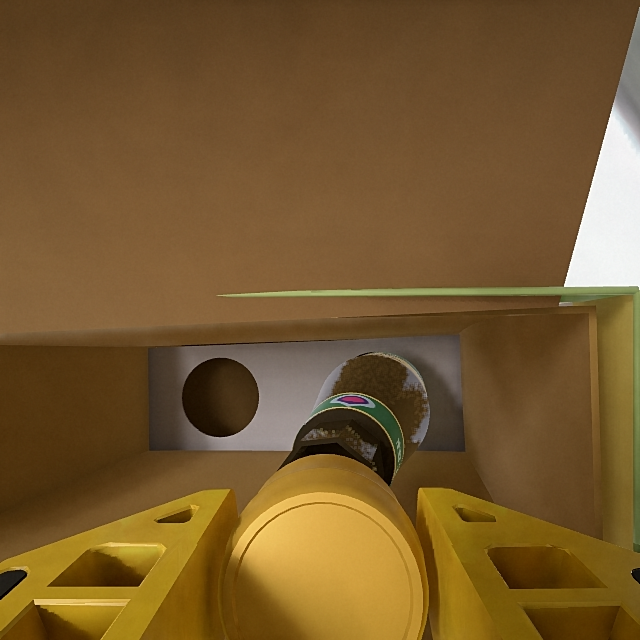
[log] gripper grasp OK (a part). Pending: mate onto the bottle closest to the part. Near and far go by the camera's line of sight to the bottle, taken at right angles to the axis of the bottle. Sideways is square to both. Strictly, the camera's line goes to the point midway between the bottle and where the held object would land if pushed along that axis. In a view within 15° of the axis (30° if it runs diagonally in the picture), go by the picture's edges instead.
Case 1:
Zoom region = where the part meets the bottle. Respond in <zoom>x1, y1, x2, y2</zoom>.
<zoom>140, 280, 500, 640</zoom>
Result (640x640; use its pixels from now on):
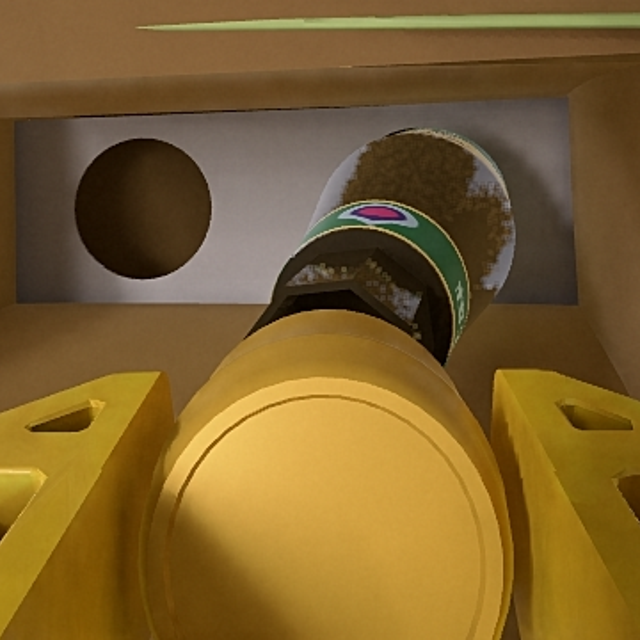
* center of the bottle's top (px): (329, 370)

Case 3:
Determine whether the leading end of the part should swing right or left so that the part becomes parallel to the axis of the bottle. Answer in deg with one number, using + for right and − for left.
5

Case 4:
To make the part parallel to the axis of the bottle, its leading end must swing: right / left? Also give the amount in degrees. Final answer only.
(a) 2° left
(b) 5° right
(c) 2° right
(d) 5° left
b
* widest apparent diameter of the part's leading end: 294 px
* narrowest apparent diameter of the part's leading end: 277 px
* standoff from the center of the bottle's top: 25.3 mm

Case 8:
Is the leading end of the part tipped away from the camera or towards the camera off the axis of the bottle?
away

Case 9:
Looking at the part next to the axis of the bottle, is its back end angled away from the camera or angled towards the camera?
towards
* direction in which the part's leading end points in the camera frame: [0.03, 0.16, 0.99]
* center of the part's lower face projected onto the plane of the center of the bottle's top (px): (361, 386)
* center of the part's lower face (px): (330, 451)
